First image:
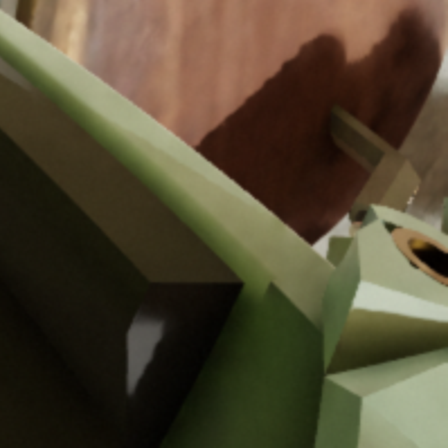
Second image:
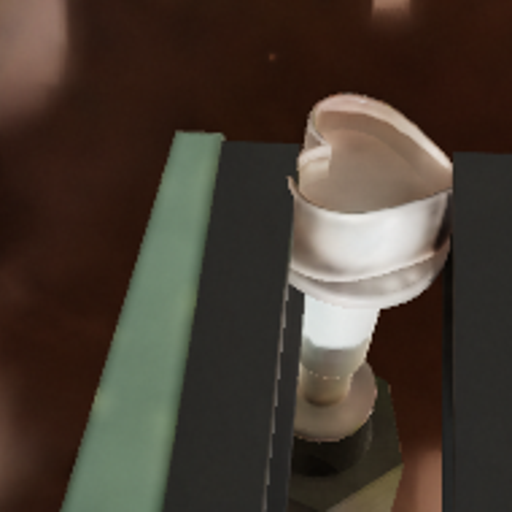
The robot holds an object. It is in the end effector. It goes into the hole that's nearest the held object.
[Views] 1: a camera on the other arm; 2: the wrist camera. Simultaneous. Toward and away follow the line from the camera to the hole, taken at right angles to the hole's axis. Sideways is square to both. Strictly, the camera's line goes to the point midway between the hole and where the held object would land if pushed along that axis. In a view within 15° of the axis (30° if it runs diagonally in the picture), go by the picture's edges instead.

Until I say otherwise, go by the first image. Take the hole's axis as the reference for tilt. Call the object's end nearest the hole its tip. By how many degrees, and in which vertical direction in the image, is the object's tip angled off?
6.8° up
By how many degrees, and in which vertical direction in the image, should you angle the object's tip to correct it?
6.8° down
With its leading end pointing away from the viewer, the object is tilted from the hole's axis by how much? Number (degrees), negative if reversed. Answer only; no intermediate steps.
2.8
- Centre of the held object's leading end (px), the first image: (363, 232)
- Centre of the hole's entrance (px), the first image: (368, 224)
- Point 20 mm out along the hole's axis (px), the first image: (348, 255)
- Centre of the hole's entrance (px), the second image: (313, 422)
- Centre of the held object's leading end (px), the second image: (319, 393)
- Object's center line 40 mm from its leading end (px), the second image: (368, 171)
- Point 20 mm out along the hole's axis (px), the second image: (336, 311)
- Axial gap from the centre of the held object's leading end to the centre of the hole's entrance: 5.5 mm
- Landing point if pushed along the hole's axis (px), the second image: (314, 422)
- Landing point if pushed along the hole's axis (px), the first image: (368, 223)
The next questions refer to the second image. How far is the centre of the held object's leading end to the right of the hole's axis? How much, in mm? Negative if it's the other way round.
0.1
